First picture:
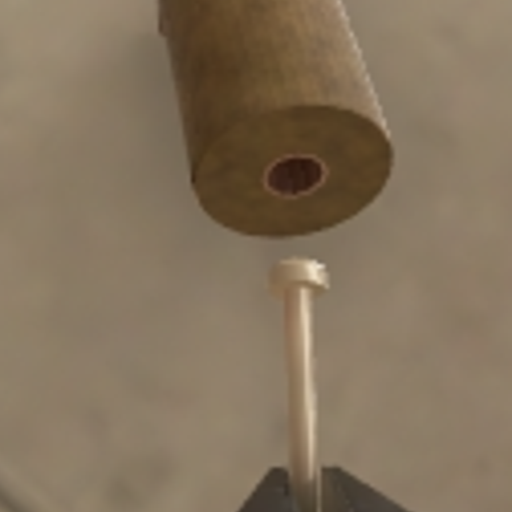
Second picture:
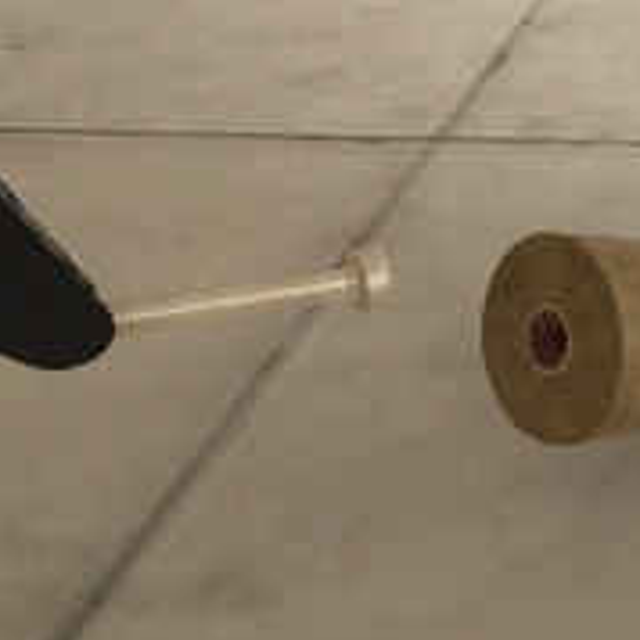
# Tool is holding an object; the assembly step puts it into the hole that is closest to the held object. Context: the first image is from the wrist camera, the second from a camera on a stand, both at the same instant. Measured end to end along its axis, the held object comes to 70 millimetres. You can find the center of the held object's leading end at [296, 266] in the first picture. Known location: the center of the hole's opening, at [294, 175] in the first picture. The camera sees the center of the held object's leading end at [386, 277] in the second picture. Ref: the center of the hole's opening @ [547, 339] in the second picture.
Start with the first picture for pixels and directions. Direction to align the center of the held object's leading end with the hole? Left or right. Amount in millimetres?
Right, 3.0 mm

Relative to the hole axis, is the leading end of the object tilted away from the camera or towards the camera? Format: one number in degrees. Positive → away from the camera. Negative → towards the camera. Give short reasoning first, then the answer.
If it were straight, the object would be seen about 54° from end-on
It's seen about 67° from end-on
Its rear end leans 67 - 54 = 13° away from the camera, so its leading end points towards the camera
=> -13

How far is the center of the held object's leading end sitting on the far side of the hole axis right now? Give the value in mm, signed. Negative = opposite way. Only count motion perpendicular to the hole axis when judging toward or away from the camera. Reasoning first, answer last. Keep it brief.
The first picture: leading end at [296, 266], hole at [294, 175]
The second picture: leading end at [386, 277], hole at [547, 339]
Let g be the gap along the axis, d the offset away from the first picture's camera, and s the offset to the right in the first picture
s ≈ -3.0 mm
In the first picture it looks 12.1 mm out along the axis: 0.76 g + 0.65 d + 0.01 s = 12.1
In the second picture it looks -8.5 mm across the axis (down is positive): 0.97 d + 0.25 s = -8.5
Solving: g = 22.8 mm, d = -8.0 mm
=> -8.0

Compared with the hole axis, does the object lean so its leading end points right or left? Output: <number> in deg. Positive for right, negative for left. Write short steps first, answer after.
Leading end at [296, 266]
30 mm back along its center line: [304, 484]
If it were straight, that would be at [340, 463]
The difference has a component of 41.3 px left
At about 7.99 px/mm, that's 41.3 / 7.99 = 5.2 mm
Its rear end leans asin(5.2 / 30) = 10° that way, so its leading end points right
=> 10
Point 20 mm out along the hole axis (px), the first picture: [320, 277]
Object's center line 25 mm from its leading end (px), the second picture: [143, 314]
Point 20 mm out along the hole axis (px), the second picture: [417, 344]
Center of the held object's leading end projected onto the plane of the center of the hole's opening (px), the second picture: [539, 281]
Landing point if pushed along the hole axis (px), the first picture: [266, 146]

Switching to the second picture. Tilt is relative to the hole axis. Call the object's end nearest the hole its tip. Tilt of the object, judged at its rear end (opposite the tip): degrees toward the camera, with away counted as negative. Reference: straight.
-13°

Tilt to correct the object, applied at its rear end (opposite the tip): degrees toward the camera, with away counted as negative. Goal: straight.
13°

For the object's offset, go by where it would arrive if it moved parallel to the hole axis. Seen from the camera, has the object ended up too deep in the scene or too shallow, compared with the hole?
Too deep

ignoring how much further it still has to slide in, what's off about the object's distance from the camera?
it's too far

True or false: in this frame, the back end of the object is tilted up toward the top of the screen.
False

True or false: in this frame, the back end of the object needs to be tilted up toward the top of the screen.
True
